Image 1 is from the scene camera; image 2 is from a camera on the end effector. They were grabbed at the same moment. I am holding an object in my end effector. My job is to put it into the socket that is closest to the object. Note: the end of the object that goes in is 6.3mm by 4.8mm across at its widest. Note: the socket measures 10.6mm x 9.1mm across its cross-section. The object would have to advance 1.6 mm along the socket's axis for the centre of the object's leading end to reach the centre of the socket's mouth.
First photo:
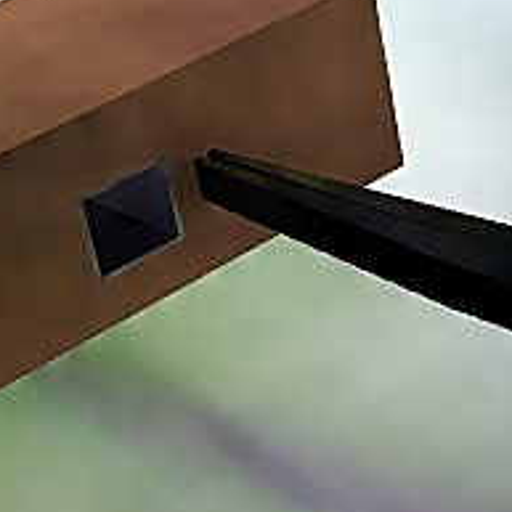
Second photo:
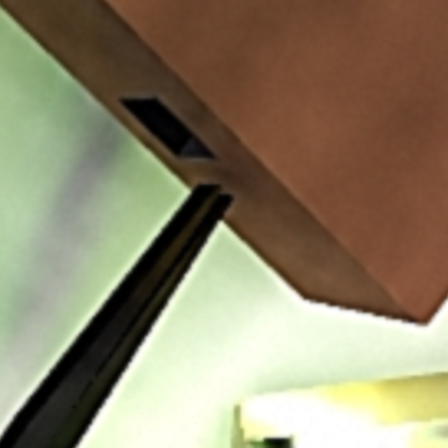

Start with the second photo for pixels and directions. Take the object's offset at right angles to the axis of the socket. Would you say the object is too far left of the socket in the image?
No
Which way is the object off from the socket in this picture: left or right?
right
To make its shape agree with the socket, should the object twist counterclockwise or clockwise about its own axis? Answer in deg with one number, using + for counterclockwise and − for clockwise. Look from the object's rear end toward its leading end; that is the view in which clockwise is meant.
0
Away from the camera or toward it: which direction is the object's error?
Away from the camera.
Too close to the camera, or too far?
Too far.
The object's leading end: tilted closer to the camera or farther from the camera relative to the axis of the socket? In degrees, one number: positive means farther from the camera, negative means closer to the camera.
-1
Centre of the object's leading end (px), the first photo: (207, 173)
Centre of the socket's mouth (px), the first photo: (131, 219)
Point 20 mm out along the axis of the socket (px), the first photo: (254, 270)
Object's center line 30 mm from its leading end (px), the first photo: (416, 245)
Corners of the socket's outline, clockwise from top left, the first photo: (81, 201), (161, 161), (179, 236), (101, 278)
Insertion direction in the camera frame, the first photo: [-0.49, -0.19, 0.85]
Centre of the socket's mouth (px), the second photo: (167, 128)
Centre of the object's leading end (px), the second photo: (216, 190)
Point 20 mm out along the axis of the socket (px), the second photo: (69, 267)
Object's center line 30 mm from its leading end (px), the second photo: (74, 390)
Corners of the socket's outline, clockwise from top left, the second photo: (120, 100), (156, 98), (215, 157), (177, 156)
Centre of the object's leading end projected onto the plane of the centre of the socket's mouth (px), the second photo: (224, 179)
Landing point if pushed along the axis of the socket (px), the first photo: (197, 170)
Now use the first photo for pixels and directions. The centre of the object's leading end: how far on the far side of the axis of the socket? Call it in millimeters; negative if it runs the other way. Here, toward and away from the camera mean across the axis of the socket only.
6.1
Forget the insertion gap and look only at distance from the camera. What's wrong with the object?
Too far from the camera.
